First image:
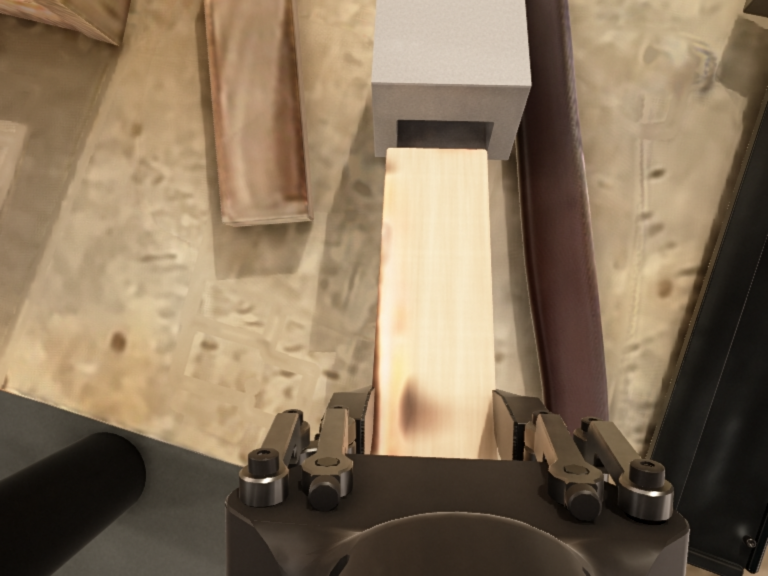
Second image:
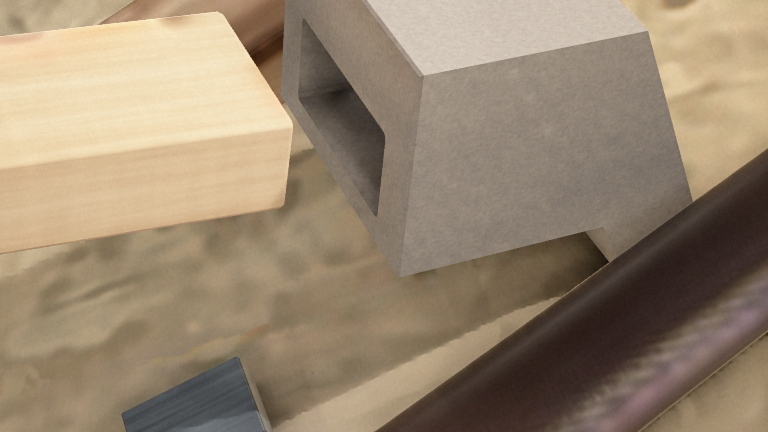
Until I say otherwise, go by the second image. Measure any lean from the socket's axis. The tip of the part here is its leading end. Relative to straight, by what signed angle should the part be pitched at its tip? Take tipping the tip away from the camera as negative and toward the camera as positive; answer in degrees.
+2°

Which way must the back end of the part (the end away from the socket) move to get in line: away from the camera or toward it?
Away from the camera

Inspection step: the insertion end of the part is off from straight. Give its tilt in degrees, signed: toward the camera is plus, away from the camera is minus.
-2°

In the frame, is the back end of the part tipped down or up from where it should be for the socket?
up

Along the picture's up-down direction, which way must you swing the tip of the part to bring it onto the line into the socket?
Upward

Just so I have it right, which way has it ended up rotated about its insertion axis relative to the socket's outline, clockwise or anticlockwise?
Anticlockwise

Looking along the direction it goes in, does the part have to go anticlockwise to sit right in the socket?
No

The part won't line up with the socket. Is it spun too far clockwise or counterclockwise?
It's spun 2° too far counterclockwise.

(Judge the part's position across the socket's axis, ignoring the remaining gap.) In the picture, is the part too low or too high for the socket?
It's too high in the picture.
